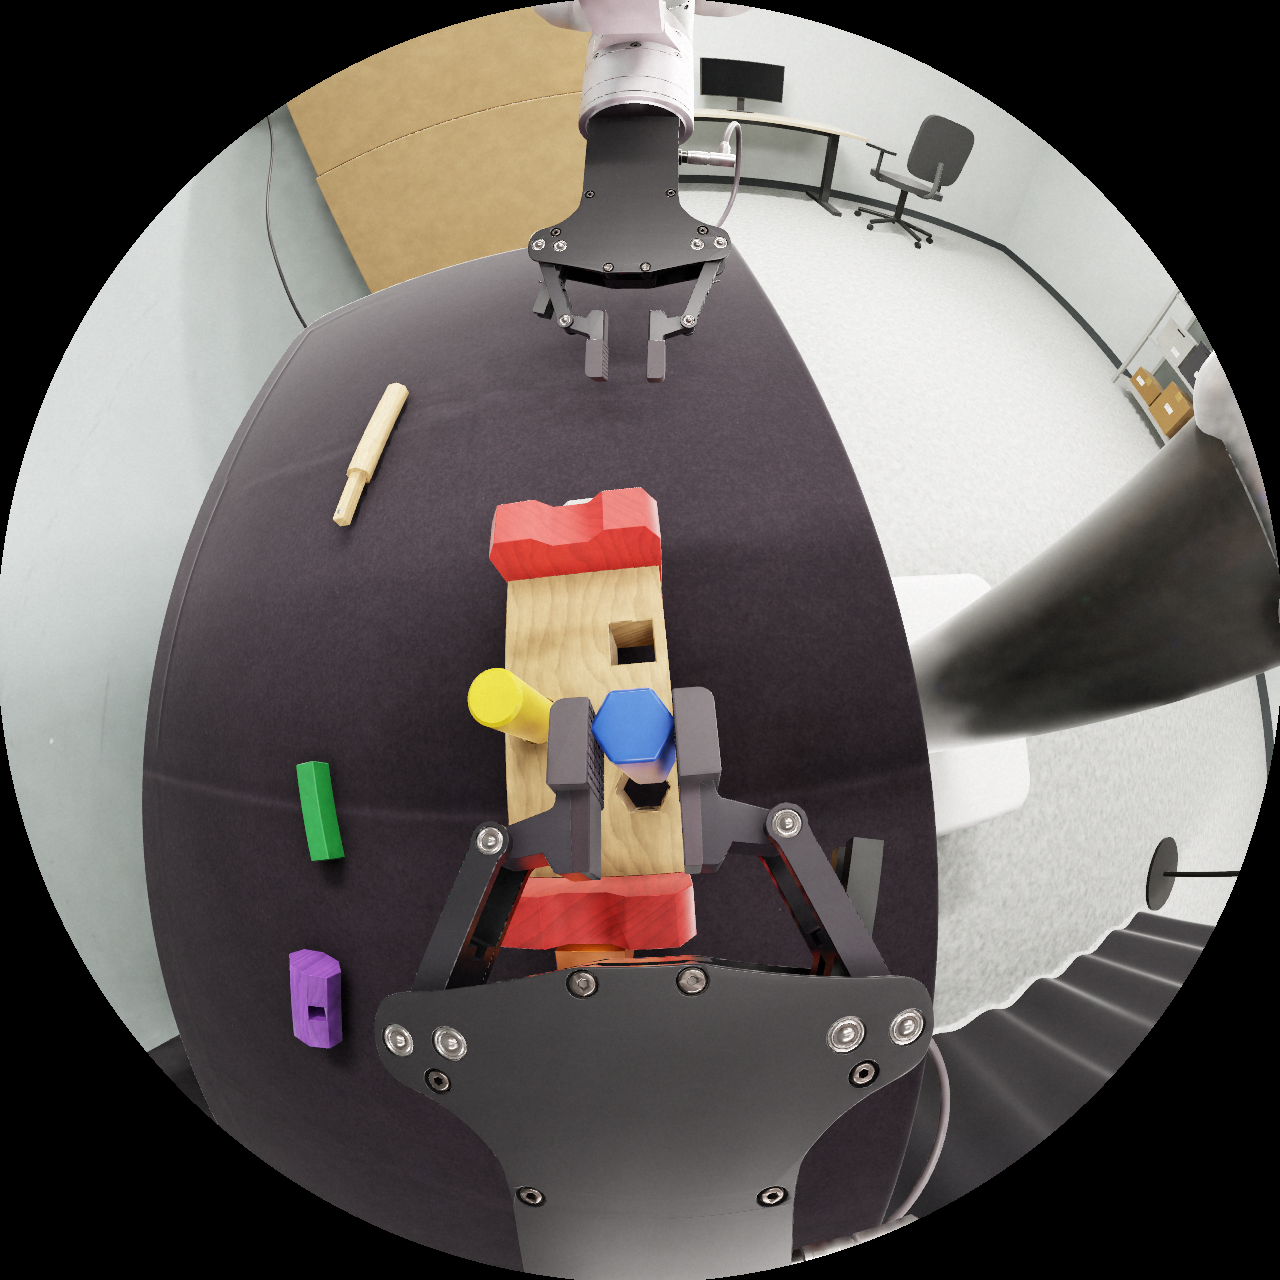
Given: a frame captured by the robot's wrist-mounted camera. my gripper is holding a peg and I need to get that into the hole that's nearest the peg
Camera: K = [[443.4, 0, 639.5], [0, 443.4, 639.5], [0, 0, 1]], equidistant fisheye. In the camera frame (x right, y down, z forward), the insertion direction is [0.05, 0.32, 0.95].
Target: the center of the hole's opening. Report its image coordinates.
(643, 788)
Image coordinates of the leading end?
(649, 759)
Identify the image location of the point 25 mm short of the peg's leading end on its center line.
(643, 747)
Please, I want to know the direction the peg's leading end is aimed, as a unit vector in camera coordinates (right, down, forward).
[0.08, 0.39, 0.92]
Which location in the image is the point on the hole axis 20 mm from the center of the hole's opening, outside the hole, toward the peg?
(639, 789)
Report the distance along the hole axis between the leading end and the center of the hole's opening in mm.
Unclear when looking along the axis: roughly 0 to 12 mm. A look from the side would help.
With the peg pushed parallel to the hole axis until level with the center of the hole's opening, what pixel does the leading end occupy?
(650, 760)
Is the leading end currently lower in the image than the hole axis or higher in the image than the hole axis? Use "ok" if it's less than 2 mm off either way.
higher
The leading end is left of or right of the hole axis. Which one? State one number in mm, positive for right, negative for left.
2.3
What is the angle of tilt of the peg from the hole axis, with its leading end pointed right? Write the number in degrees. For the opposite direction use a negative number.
1.6
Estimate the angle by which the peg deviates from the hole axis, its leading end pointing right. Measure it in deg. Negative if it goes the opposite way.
1.6
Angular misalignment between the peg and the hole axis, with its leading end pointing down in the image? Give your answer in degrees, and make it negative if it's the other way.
4.3
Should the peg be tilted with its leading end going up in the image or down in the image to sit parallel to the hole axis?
up
